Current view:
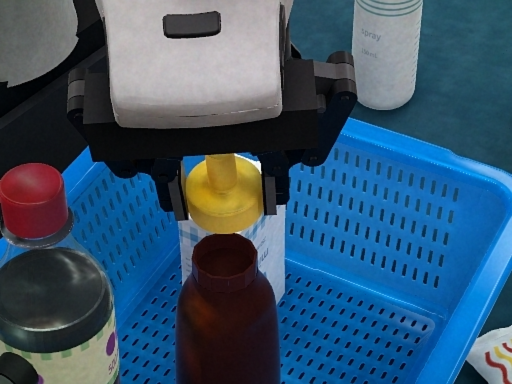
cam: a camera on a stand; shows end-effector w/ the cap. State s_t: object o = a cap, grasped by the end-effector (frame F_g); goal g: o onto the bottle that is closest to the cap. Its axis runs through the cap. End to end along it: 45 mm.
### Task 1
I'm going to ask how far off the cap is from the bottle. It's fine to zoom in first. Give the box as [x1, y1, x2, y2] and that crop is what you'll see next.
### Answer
[110, 80, 310, 280]
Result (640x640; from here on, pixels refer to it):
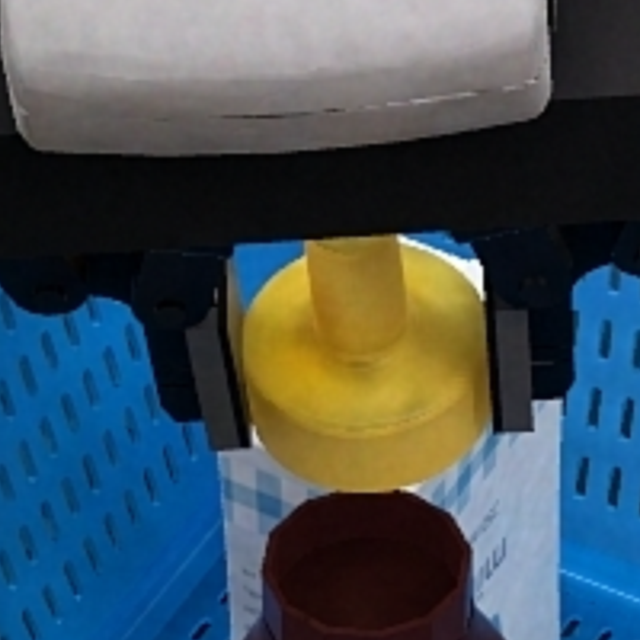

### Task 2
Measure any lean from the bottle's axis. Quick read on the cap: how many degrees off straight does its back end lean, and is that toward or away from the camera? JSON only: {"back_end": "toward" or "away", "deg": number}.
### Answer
{"back_end": "toward", "deg": 8}

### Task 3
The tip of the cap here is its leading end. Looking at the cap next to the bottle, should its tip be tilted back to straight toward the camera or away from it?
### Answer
Its tip should be tilted back toward the camera.

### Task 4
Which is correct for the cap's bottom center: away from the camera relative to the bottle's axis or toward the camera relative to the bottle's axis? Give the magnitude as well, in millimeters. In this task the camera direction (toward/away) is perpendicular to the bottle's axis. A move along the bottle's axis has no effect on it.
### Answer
away, 17.9 mm

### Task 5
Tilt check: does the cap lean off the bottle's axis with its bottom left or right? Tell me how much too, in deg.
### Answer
right, 4°

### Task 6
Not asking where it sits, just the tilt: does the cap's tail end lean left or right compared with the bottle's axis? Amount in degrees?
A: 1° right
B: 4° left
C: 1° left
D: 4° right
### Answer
B
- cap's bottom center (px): (372, 395)
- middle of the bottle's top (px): (366, 560)
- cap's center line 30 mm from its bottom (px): (356, 277)
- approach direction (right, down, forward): [0.01, 0.73, 0.68]
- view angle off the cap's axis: 39°
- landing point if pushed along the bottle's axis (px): (375, 483)
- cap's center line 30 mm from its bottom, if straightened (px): (368, 258)
